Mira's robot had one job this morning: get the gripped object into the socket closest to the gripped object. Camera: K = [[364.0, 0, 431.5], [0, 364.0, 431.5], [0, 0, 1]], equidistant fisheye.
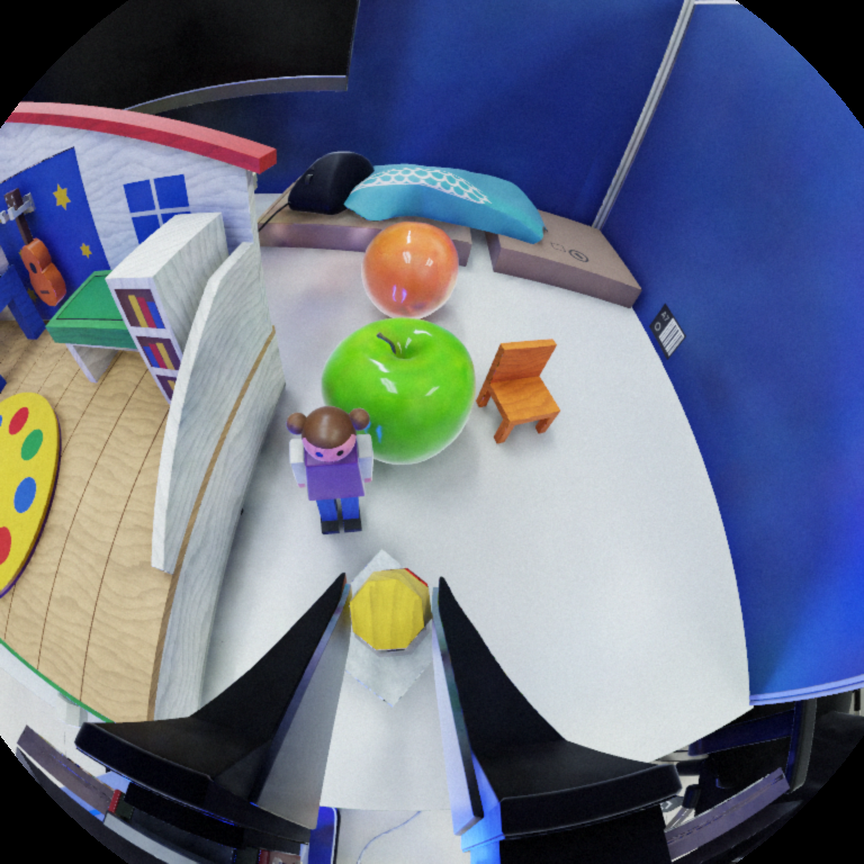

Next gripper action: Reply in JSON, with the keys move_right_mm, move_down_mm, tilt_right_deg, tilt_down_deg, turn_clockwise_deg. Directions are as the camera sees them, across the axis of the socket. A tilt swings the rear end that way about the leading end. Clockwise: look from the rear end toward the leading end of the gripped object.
{"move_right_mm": -1.0, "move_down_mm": 6.4, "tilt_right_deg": 9, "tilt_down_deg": -14, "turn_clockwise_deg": 0}

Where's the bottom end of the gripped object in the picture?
[398, 598]

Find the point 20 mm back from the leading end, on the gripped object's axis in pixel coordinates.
[392, 606]

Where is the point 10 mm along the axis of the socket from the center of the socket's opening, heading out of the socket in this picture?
[393, 618]

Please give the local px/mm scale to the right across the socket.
2.5

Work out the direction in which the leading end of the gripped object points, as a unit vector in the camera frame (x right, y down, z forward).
[-0.01, 0.33, 0.94]

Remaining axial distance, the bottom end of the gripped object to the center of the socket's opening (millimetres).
Can't tell exactly when looking along the axis: about 17 to 33 mm. A side view would settle it.

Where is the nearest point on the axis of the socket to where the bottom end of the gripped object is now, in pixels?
[395, 616]

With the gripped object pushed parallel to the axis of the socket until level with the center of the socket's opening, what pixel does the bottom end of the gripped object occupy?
[394, 604]

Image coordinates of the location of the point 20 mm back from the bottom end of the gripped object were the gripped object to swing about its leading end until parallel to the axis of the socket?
[404, 590]
